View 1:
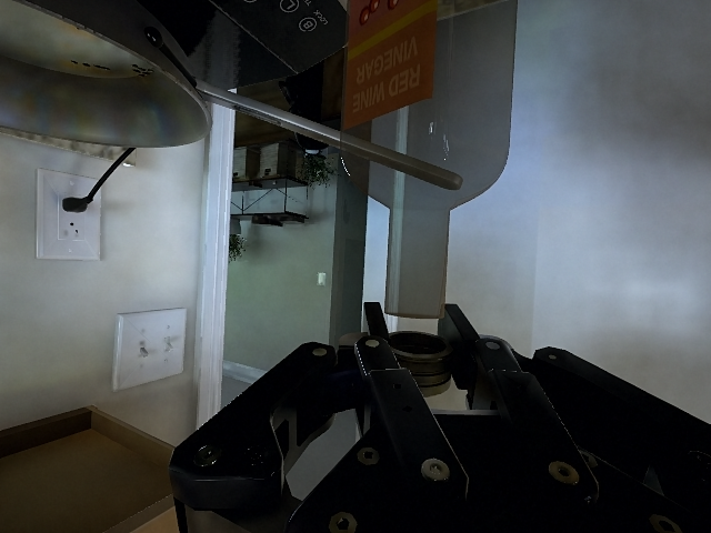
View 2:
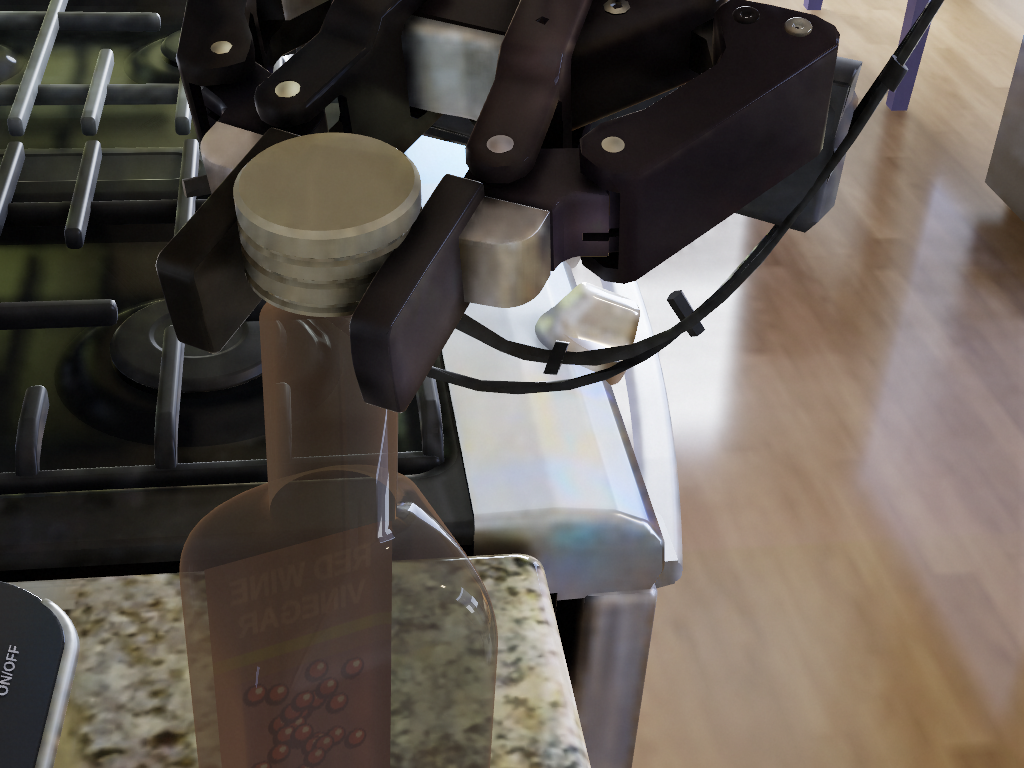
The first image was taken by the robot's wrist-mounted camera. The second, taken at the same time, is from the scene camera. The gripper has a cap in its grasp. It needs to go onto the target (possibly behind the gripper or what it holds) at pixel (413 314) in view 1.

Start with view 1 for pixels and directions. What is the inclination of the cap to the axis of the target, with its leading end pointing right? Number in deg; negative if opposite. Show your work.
Leading end at (416, 342)
10 mm back along its center line: (414, 364)
If it were straight, that would be at (414, 366)
The difference has a component of 0.3 px left
At about 2.38 px/mm, that's 0.3 / 2.38 = 0.1 mm
Its back end leans asin(0.1 / 10) = 1° that way, so its leading end points right
Answer: 1
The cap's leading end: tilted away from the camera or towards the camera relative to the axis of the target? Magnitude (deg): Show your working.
Leading end at (416, 342)
10 mm back along its center line: (414, 364)
If it were straight, that would be at (414, 366)
The difference has a component of 1.0 px away from the camera
At about 0.63 px/mm, that's 1.0 / 0.63 = 1.6 mm
Its back end leans asin(1.6 / 10) = 9° that way, so its leading end points towards the camera
Answer: 9° towards
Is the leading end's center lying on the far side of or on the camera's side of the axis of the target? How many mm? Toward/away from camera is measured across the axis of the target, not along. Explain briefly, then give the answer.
View 1: leading end at (416, 342), target at (413, 314)
View 2: leading end at (334, 261), target at (329, 316)
Let g be the gap along the axis, d the offset away from view 1's camera, and s the offset to the right in view 1
s ≈ 1.6 mm
In view 1 it looks 11.9 mm out along the axis: 0.99 g - 0.13 d = 11.9
In view 2 it looks 9.5 mm out along the axis: 0.86 g - 0.49 d - 0.16 s = 9.5
Solving: g = 12.2 mm, d = 1.5 mm
Answer: 1.5 mm to the far side
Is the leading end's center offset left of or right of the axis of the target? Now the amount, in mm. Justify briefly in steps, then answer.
Leading end at (416, 342), target at (413, 314)
Gap along the axis ≈ 12.2 mm
Pushed straight on, it lands at (417, 314)
Its miss has a component of 3.9 px right
Scale that way ≈ 2.4 px/mm
Offset = 3.9 / 2.4 = 1.6 mm
Answer: 1.6 mm right
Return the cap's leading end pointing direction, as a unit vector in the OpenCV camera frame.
[0.04, -0.99, -0.16]
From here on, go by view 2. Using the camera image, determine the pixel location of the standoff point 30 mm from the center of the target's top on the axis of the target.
(326, 162)
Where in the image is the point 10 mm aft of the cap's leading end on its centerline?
(330, 213)
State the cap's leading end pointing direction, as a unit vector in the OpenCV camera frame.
[-0.01, 0.74, 0.67]
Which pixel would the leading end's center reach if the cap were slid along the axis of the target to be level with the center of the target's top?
(335, 321)
